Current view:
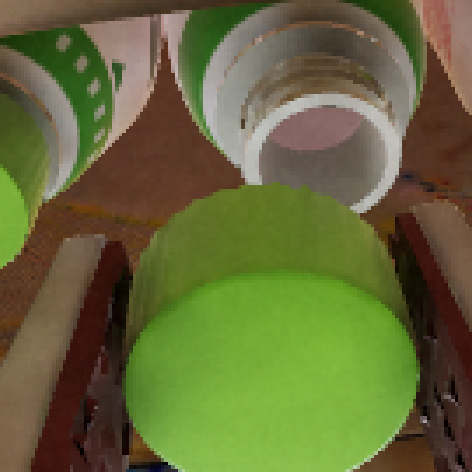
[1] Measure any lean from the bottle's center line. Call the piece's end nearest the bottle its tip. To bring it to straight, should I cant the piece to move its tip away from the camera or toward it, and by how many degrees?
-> Tip toward the camera, 10°
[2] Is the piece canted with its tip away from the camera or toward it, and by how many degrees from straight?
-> Tip away from the camera, 10°
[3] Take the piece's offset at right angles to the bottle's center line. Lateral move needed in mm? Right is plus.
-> 10.4 mm
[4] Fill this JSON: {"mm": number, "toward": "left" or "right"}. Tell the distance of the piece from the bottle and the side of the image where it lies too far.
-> {"mm": 10.4, "toward": "left"}
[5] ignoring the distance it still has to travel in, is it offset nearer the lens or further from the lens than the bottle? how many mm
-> nearer the lens, 4.3 mm
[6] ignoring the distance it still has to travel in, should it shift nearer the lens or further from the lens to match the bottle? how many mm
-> further from the lens, 4.3 mm
